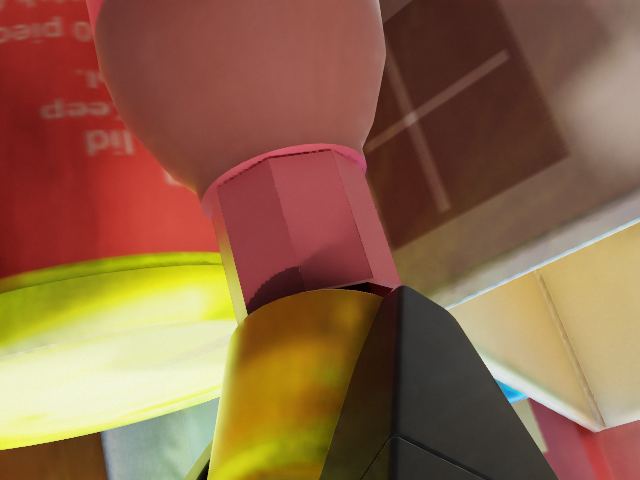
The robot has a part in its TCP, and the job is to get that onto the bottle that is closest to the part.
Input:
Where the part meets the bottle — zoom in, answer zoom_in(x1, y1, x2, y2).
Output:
zoom_in(200, 140, 540, 480)
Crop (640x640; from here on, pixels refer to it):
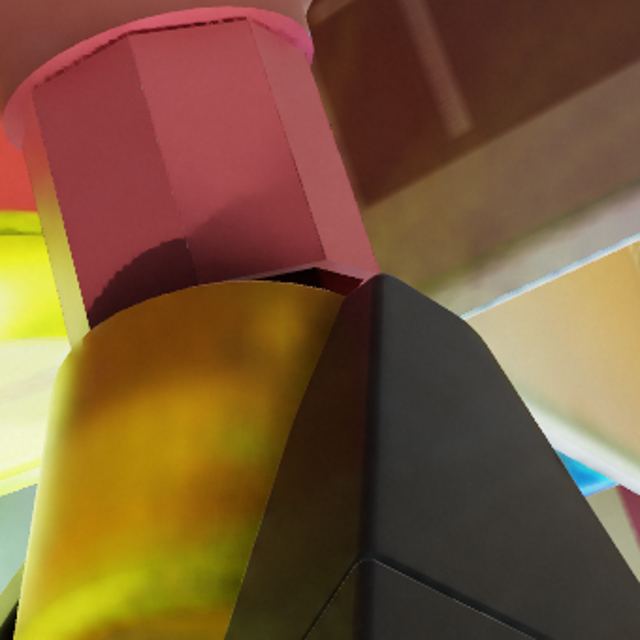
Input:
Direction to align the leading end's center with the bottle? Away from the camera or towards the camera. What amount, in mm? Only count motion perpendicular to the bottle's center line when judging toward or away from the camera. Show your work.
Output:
Leading end at (254, 396), bottle at (227, 323)
Gap along the axis ≈ 7.7 mm
Pushed straight on, it lands at (230, 312)
Its miss has a component of 10.1 px towards the camera
Scale that way ≈ 2.79 px/mm
Offset = 10.1 / 2.79 = 3.6 mm
Final answer: 3.6 mm away
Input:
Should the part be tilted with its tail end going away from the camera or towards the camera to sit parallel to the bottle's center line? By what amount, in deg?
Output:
27° away
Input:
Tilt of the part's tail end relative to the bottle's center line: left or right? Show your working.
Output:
Leading end at (254, 396)
10 mm back along its center line: (253, 499)
If it were straight, that would be at (288, 512)
The difference has a component of 29.6 px left
At about 12.34 px/mm, that's 29.6 / 12.34 = 2.4 mm
Its tail end leans asin(2.4 / 10) = 14° that way, so its leading end points right
Final answer: left
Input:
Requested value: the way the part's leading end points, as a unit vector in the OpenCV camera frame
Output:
[0.03, -0.70, 0.71]
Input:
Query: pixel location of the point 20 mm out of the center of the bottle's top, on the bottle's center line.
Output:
(291, 544)
